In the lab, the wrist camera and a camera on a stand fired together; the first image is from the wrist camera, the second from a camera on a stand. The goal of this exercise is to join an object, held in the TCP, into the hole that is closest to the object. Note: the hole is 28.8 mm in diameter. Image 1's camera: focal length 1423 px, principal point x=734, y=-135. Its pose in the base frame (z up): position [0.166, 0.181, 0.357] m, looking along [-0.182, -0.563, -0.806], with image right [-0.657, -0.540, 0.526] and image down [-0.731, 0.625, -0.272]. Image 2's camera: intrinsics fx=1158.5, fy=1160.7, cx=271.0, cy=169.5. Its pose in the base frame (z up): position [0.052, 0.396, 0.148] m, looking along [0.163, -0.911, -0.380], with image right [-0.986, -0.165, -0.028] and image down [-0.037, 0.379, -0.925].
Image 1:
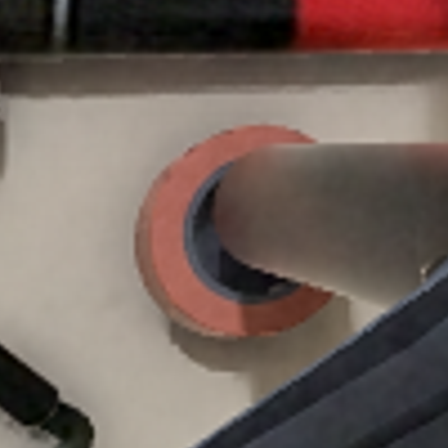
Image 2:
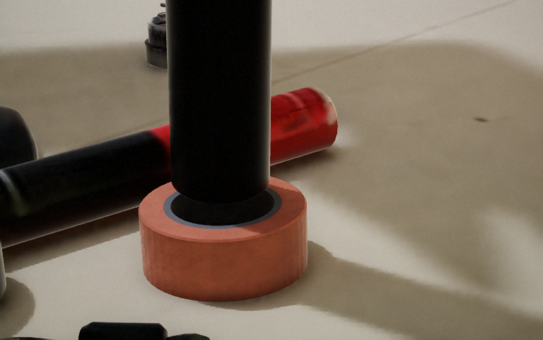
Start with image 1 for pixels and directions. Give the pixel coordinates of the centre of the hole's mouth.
x=259, y=228

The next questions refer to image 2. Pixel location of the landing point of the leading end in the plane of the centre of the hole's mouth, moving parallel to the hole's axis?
x=221, y=196

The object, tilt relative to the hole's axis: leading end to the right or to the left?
left

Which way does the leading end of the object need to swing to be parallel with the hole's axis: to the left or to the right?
right

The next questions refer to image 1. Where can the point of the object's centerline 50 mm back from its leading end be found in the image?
x=336, y=215

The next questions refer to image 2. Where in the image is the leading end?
x=220, y=180

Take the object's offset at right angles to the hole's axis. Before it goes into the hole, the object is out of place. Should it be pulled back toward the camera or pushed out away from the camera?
Pulled back

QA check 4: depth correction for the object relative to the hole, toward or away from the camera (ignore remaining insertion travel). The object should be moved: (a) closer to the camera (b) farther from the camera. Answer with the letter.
a

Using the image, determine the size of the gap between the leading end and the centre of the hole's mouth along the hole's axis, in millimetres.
4.9 mm

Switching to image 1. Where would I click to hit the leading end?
x=276, y=205

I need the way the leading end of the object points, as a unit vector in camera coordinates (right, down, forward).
[-0.51, 0.17, 0.85]

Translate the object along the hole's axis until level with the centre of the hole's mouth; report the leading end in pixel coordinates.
x=270, y=207

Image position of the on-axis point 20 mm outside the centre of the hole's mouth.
x=283, y=222

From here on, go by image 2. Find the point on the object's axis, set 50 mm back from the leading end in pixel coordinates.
x=218, y=11

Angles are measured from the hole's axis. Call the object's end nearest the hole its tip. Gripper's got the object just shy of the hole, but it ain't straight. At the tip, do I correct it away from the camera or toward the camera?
Toward

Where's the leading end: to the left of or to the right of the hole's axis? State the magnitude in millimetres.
left, 0.2 mm

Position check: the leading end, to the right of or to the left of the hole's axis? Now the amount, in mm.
left, 0.2 mm

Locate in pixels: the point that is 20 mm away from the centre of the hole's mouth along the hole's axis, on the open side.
x=219, y=136

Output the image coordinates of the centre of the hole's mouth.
x=222, y=203
